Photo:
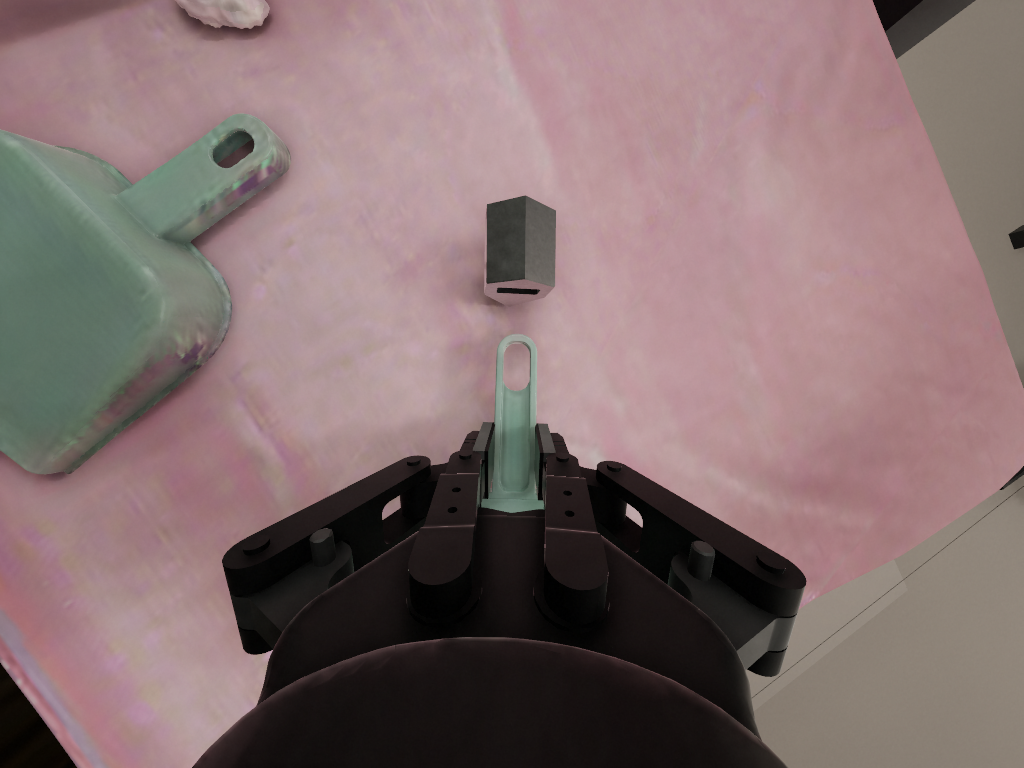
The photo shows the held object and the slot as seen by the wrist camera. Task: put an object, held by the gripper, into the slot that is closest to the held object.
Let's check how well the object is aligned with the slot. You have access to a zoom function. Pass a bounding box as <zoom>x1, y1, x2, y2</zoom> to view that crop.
<zoom>410, 240, 640, 470</zoom>
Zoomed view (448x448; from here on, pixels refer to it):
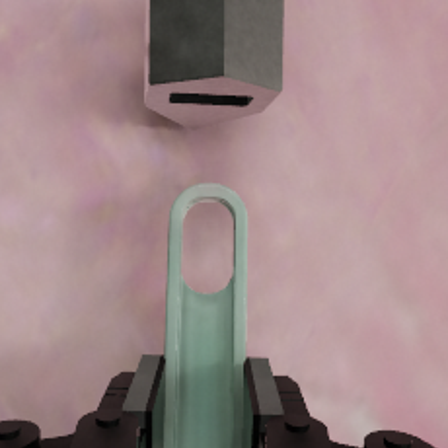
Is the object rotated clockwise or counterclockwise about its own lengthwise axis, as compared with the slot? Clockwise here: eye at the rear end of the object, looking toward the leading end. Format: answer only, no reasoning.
Counterclockwise
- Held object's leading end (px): (209, 184)
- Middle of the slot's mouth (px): (210, 99)
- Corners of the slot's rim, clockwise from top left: (171, 92), (255, 96), (246, 106), (167, 102)
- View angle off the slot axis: 74°
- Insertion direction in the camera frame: [0.01, -1.00, -0.02]
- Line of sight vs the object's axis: 80°
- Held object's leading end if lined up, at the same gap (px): (209, 186)
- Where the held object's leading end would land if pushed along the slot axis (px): (209, 96)
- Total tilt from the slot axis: 2°
